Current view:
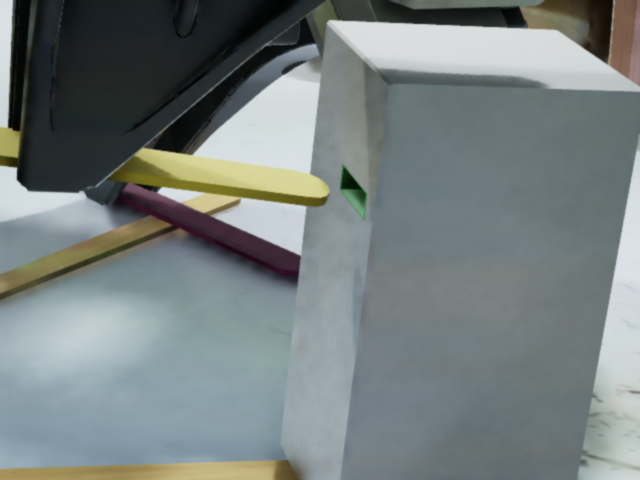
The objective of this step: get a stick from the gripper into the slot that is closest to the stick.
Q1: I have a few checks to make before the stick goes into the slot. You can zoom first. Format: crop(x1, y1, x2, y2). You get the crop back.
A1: crop(140, 30, 450, 340)
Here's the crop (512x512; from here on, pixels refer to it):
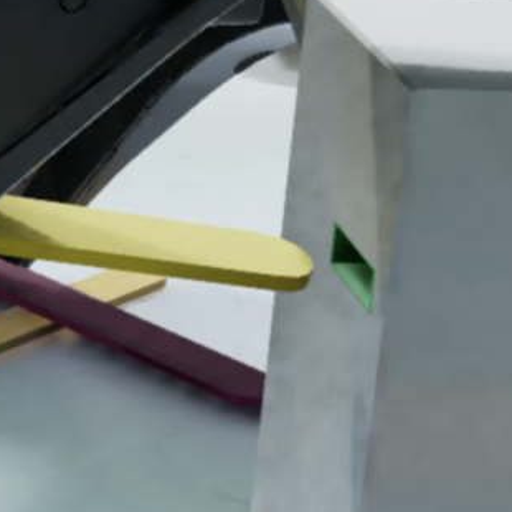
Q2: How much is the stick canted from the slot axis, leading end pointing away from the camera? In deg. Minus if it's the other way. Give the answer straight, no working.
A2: 4
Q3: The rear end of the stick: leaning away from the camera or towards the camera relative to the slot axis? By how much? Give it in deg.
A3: 4° towards
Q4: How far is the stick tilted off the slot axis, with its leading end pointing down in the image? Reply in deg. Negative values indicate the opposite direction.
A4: 7
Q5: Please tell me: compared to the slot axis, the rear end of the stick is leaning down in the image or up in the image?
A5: Up
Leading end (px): (309,266)
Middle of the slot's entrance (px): (351,266)
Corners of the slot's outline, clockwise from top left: (336,224), (373,270), (368,310), (331,263)
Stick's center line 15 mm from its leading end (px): (177,248)
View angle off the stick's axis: 70°
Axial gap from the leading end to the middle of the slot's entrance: 0.48 cm
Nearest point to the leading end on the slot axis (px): (309,266)
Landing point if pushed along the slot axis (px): (351,267)
